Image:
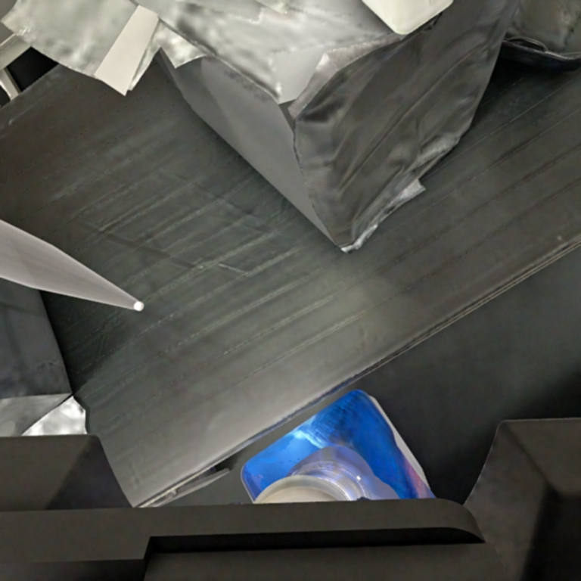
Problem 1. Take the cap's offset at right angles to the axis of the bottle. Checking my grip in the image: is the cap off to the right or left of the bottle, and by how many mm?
Left, 3.0 mm
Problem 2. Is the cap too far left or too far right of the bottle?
left
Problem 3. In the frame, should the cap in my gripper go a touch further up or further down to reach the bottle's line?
up
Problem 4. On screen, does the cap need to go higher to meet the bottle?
Yes
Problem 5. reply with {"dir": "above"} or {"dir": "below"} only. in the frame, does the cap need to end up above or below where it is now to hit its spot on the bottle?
{"dir": "above"}
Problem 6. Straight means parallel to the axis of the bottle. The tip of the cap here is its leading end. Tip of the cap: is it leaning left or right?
Left.
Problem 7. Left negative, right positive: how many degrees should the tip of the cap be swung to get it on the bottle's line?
12°
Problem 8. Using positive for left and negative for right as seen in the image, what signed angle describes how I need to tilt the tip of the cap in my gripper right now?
-12°
